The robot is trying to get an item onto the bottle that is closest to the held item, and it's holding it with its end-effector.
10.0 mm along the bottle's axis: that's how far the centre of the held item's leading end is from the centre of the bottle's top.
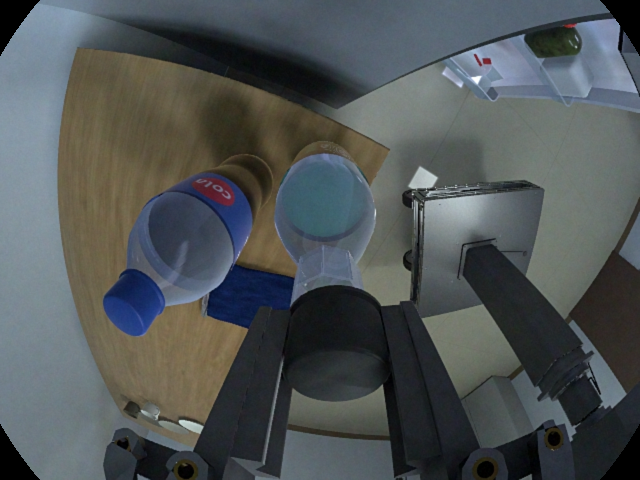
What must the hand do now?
Move the item 3.0 mm left and 1.8 mm to the near side. Then slide it straight on.
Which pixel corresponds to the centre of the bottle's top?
(327,303)
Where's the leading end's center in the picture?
(335,323)
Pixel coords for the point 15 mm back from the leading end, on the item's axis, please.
(336,354)
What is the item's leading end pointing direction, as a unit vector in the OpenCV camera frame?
[0.02, -0.45, 0.89]
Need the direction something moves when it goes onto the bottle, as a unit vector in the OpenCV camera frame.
[0.01, -0.46, 0.89]
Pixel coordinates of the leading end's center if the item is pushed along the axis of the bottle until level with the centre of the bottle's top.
(334,306)
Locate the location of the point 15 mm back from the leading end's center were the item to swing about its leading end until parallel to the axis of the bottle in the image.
(337,354)
